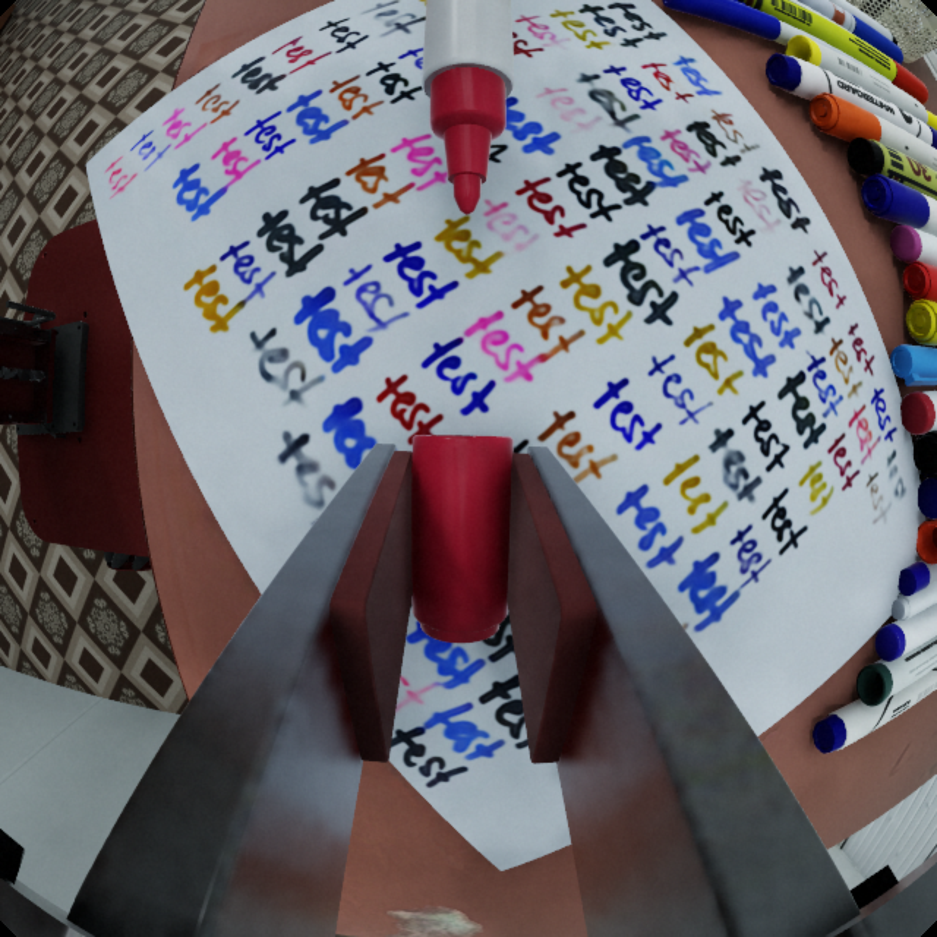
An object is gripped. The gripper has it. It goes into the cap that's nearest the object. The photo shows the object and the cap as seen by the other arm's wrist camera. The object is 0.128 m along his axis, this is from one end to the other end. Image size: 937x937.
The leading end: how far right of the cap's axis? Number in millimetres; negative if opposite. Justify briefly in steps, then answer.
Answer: Leading end at (467, 215), cap at (462, 435)
Gap along the axis ≈ 36.6 mm
Pushed straight in, it lands at (462, 436)
Its miss has a component of 0.5 px left
Scale that way ≈ 6.35 px/mm
Offset = 0.5 / 6.35 = 0.1 mm
So: -0.1
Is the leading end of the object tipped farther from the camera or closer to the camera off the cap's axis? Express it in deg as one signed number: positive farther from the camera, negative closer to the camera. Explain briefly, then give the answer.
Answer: Leading end at (467, 215)
30 mm back along its center line: (468, 75)
If it were straight, that would be at (470, 88)
The difference has a component of 14.1 px closer to the camera
At about 3.37 px/mm, that's 14.1 / 3.37 = 4.2 mm
Its back end leans asin(4.2 / 30) = 8° that way, so its leading end points farther from the camera
So: 8
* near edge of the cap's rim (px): (462, 436)
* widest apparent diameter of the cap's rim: 86 px
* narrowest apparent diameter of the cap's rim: 1 px
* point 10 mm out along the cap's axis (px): (464, 374)
